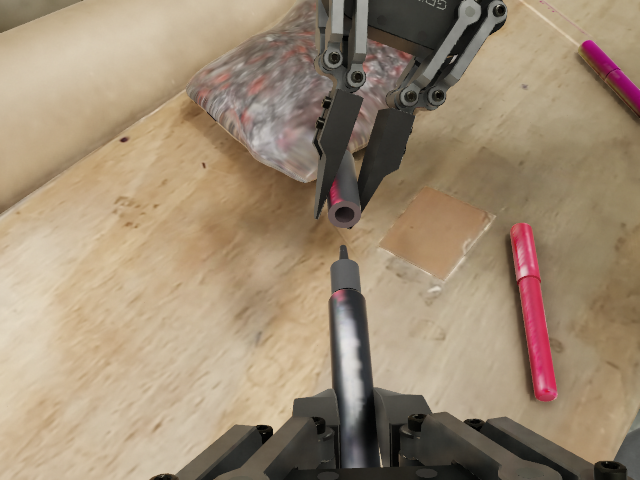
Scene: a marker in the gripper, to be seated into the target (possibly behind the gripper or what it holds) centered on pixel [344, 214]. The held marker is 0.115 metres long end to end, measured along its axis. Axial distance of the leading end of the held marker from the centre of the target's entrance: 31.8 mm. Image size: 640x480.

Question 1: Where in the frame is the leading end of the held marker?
[343, 246]

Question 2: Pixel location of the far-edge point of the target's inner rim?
[345, 222]

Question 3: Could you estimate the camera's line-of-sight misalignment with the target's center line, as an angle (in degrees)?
36 degrees

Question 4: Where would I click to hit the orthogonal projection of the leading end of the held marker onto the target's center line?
[349, 259]

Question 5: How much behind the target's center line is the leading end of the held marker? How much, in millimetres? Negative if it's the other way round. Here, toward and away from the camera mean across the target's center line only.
-7

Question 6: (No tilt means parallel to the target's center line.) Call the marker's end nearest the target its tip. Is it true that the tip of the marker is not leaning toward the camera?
No

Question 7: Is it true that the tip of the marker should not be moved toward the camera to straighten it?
Yes

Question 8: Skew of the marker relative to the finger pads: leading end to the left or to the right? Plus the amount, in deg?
0 degrees

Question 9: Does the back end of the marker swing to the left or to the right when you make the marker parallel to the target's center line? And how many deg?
Right, 1 degree

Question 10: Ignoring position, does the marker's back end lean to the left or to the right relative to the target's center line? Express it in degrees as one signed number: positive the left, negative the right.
1

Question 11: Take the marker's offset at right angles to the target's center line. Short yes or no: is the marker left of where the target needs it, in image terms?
Yes

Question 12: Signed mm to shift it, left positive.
-2 mm
